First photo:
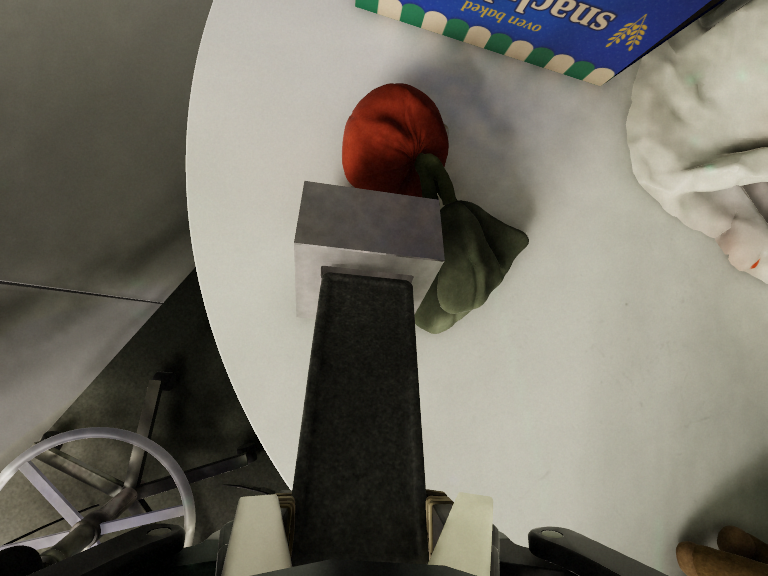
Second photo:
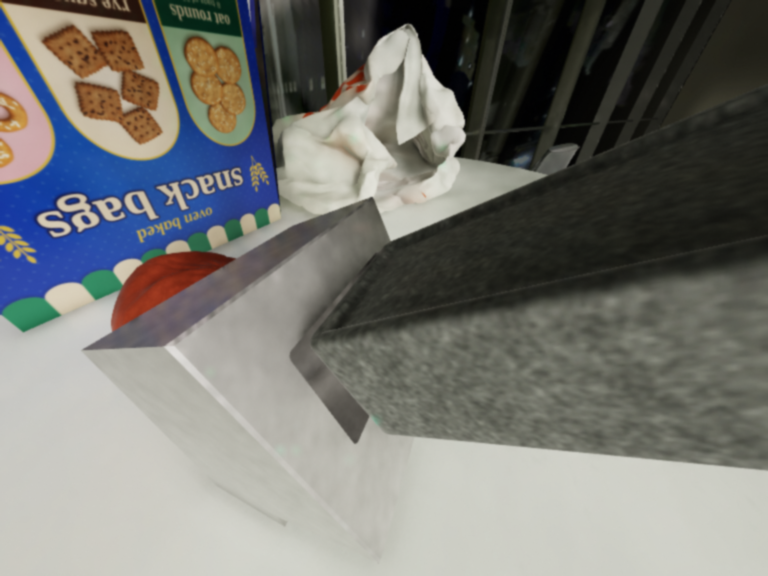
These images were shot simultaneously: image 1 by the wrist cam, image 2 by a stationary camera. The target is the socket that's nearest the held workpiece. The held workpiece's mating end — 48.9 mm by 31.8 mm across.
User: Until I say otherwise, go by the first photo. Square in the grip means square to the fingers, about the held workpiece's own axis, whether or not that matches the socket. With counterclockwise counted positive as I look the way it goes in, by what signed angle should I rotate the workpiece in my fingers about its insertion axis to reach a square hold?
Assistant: 6°
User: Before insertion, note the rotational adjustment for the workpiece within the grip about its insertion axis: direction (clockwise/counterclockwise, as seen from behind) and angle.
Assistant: Counterclockwise, 6°
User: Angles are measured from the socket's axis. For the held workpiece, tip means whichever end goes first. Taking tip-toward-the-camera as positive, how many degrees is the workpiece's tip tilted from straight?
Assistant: -8 degrees
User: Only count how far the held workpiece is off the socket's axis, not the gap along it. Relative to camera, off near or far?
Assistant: Near
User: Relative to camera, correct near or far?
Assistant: Far
